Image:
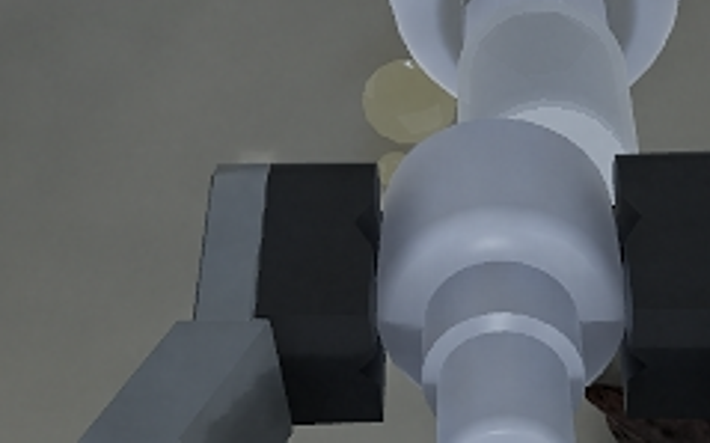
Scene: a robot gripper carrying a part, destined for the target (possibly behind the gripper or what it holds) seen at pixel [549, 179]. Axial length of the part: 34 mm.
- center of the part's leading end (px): (497, 218)
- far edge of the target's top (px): (552, 255)
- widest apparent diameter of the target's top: 173 px
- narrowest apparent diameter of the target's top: 150 px
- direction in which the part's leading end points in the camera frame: [0.04, -0.36, 0.93]
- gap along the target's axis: 2 mm
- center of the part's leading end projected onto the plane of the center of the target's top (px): (496, 207)
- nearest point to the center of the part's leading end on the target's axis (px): (550, 190)
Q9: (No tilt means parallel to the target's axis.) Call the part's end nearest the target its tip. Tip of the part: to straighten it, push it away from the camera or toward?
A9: Away
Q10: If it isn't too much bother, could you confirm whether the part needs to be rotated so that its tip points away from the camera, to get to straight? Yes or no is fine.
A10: Yes
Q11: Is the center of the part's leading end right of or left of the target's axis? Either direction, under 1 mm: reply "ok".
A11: left
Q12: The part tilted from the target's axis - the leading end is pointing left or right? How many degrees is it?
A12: 1° left
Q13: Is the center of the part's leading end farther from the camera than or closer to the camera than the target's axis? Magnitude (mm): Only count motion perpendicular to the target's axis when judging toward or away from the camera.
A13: 3 mm farther
